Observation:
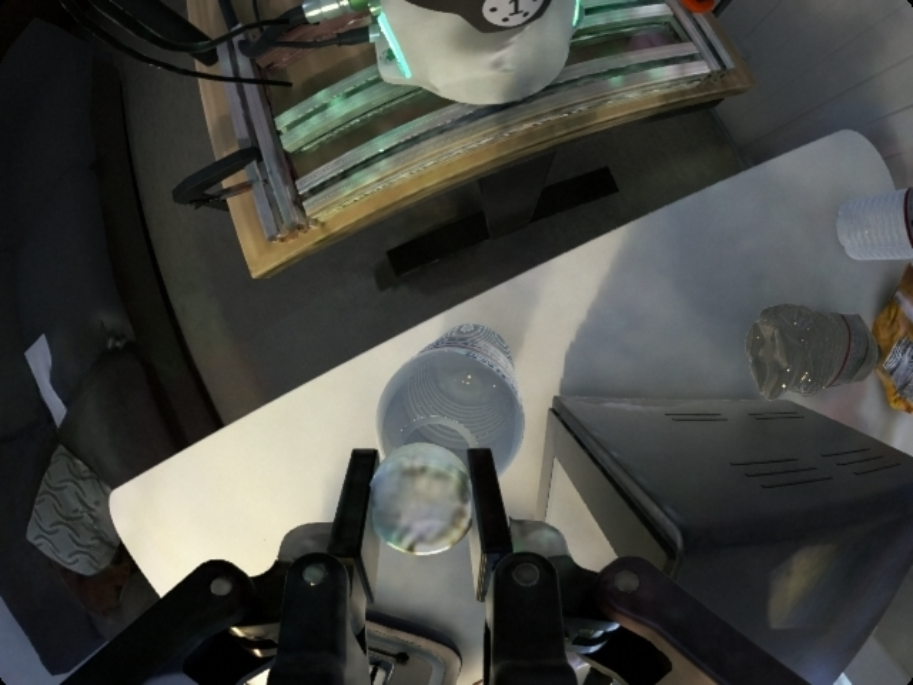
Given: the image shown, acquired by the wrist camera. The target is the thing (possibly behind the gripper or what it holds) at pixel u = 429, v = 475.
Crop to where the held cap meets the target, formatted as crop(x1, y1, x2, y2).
crop(360, 400, 520, 560)
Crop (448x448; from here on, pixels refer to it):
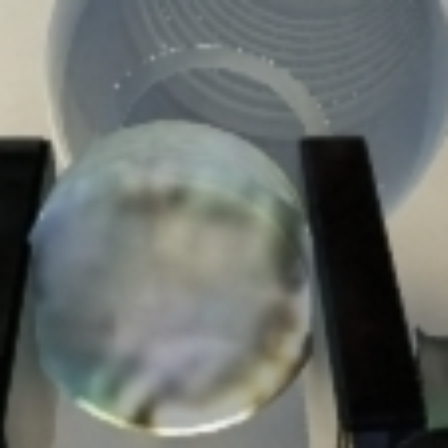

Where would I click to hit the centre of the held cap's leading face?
(173, 253)

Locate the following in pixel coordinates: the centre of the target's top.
(193, 212)

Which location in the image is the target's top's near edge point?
(229, 119)

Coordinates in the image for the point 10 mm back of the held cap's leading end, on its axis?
(171, 291)

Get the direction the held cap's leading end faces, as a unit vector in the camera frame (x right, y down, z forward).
[-0.07, 0.02, 1.00]

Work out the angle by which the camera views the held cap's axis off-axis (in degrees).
21 degrees

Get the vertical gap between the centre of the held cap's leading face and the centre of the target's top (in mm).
13.4 mm

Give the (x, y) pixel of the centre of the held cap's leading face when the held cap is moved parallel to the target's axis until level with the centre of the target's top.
(196, 194)

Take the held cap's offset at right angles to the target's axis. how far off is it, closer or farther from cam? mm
closer, 2.3 mm

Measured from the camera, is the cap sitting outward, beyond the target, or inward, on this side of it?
Inward

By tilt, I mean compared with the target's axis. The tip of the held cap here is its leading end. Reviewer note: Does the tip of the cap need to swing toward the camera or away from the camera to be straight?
The tip needs to swing 11° toward the camera.

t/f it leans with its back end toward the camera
true

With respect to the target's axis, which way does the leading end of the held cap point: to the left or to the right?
left

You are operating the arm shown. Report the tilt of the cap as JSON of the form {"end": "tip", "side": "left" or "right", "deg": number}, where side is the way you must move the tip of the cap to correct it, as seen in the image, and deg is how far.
{"end": "tip", "side": "right", "deg": 7}
